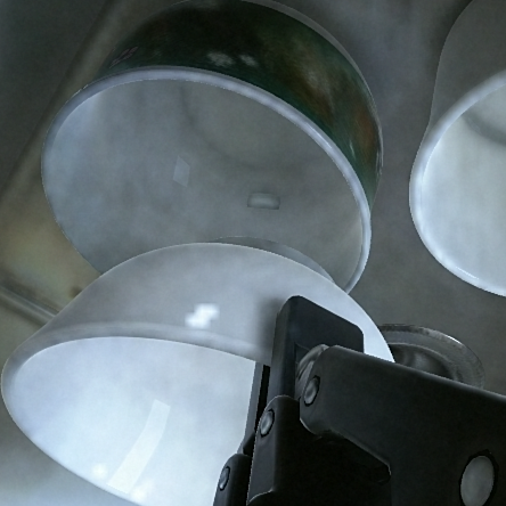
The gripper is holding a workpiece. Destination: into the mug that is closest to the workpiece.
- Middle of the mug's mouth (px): (205, 226)
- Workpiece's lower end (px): (260, 296)
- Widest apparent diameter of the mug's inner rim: 328 px
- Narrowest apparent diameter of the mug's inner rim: 226 px
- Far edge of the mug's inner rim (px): (178, 315)
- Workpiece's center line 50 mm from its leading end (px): (222, 414)
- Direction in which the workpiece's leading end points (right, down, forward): [0.17, -0.73, 0.66]
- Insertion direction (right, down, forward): [0.15, -0.71, 0.68]
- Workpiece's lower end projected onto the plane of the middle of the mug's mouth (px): (265, 278)
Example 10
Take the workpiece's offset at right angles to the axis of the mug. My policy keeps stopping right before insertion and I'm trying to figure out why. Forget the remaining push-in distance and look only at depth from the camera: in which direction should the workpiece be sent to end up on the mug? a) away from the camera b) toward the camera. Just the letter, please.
b
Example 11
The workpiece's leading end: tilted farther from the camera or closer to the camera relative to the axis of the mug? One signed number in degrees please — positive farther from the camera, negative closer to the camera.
-2
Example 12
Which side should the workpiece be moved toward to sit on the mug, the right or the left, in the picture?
left
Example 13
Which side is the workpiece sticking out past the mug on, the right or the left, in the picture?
right
